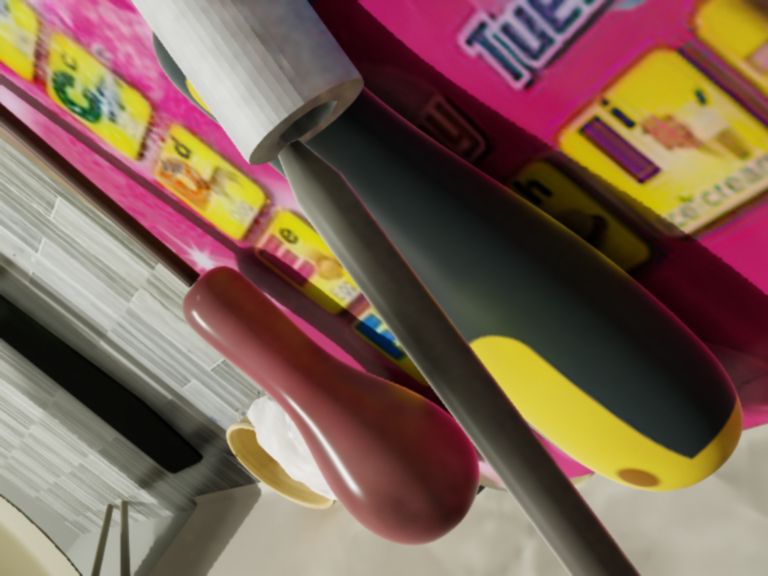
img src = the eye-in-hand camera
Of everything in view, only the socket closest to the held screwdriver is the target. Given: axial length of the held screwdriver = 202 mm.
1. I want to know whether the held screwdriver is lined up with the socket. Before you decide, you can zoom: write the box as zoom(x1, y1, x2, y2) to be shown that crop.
zoom(180, 50, 460, 330)
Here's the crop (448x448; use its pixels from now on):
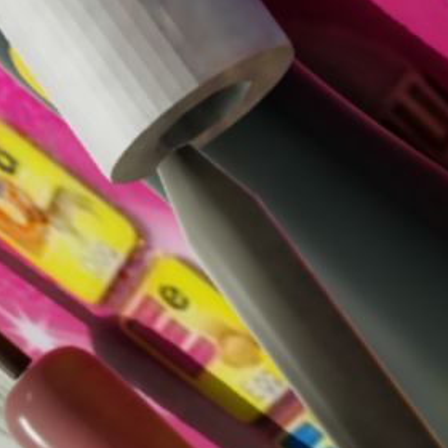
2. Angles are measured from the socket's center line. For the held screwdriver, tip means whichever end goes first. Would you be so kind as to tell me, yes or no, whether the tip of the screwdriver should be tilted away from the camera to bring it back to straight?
No
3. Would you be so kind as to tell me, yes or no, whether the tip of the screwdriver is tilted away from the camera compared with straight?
Yes
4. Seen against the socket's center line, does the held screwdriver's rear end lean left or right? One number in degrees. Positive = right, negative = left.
1
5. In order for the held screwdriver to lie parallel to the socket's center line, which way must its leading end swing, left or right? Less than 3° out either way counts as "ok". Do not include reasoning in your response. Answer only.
ok
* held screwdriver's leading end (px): (174, 156)
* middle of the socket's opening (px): (203, 117)
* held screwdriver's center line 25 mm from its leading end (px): (376, 429)
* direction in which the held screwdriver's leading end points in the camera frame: [-0.59, -0.80, 0.07]
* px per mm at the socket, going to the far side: 3.1
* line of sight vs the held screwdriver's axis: 75°
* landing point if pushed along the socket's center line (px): (166, 145)
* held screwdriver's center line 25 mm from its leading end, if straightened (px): (372, 432)
